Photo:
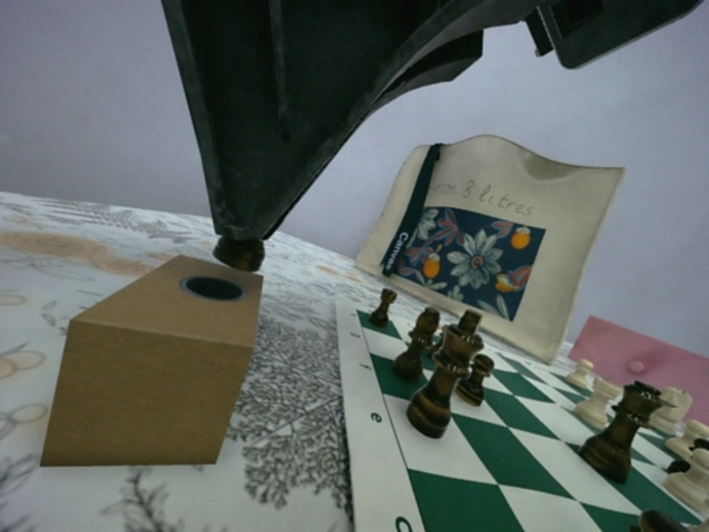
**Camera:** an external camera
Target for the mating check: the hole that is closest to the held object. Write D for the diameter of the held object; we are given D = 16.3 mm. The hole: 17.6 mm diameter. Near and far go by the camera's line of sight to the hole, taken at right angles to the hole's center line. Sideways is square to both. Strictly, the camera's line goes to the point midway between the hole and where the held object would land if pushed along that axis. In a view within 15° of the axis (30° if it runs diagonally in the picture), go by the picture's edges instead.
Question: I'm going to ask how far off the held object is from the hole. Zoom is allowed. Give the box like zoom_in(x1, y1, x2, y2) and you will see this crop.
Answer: zoom_in(150, 200, 310, 360)
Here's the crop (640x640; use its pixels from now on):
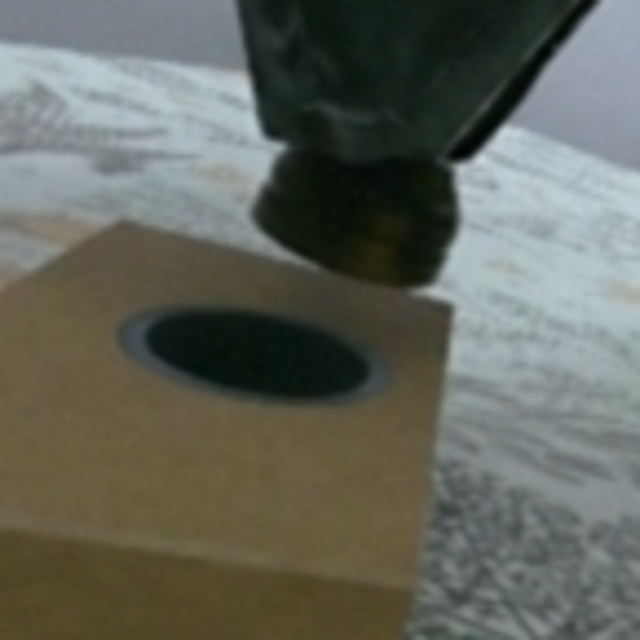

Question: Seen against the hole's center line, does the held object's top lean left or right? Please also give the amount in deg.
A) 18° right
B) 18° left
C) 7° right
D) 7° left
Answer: C

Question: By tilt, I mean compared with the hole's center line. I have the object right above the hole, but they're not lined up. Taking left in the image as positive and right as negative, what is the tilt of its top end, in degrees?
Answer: -7°

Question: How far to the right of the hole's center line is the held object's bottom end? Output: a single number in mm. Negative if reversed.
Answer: +3.9

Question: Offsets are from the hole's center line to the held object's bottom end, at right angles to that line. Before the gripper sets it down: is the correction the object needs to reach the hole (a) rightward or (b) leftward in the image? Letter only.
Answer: b

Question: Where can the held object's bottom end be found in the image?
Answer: (346, 249)

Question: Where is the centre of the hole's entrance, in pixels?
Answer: (263, 352)

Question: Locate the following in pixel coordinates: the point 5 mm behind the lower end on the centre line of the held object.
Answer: (369, 198)

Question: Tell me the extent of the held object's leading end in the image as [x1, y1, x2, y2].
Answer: [246, 206, 436, 292]

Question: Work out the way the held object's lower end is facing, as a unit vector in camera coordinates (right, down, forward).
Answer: [-0.46, 0.88, 0.10]

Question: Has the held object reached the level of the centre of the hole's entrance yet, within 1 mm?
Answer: no

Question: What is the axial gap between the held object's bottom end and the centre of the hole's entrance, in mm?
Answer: 10.5

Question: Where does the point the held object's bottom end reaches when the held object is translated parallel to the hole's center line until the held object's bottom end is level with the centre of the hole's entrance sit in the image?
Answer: (313, 357)

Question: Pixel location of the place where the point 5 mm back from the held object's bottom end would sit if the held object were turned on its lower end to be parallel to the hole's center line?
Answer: (361, 196)
